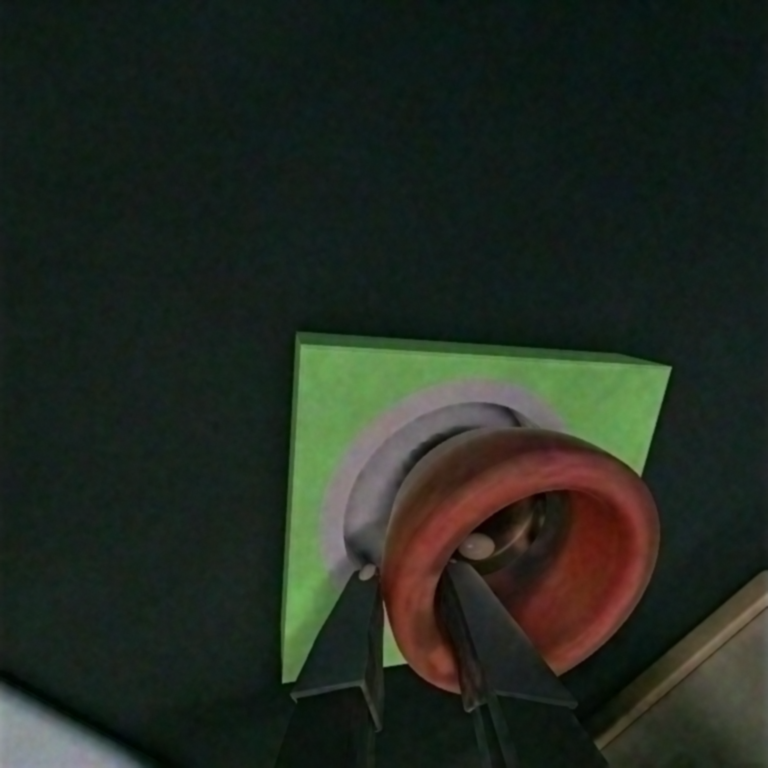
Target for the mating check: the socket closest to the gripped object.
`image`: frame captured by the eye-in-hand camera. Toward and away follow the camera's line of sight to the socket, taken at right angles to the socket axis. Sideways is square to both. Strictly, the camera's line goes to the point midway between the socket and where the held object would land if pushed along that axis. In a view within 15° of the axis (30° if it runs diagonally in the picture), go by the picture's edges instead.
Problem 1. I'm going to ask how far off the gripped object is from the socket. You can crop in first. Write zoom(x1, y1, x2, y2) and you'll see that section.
zoom(260, 290, 680, 710)
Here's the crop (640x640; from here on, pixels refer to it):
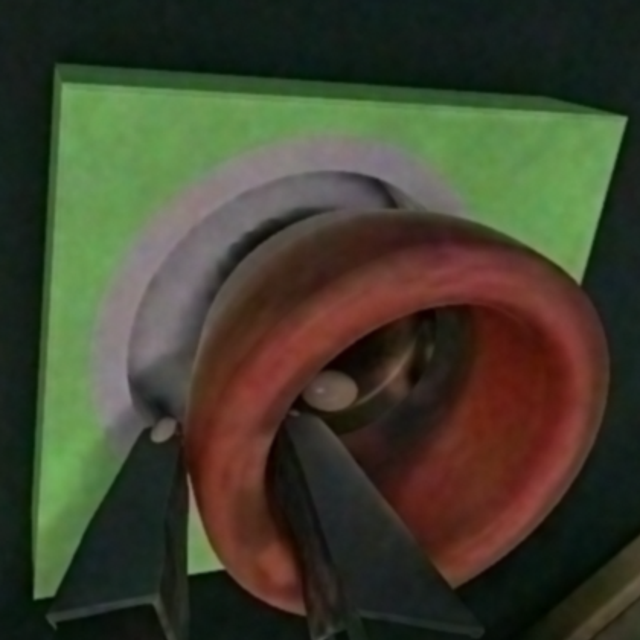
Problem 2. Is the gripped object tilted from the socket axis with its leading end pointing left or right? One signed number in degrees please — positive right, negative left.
+2.0
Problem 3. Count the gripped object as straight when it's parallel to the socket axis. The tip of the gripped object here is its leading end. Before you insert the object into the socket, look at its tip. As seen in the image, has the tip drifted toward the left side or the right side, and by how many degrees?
The right side, 2.0 degrees
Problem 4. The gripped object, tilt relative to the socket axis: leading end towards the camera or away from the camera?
towards
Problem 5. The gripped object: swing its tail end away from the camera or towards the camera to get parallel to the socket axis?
towards
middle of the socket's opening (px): (304, 341)
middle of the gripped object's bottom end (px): (328, 331)
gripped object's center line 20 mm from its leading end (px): (382, 400)
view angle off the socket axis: 41.2 degrees
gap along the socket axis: 2.5 mm
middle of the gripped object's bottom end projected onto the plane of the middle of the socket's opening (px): (323, 324)
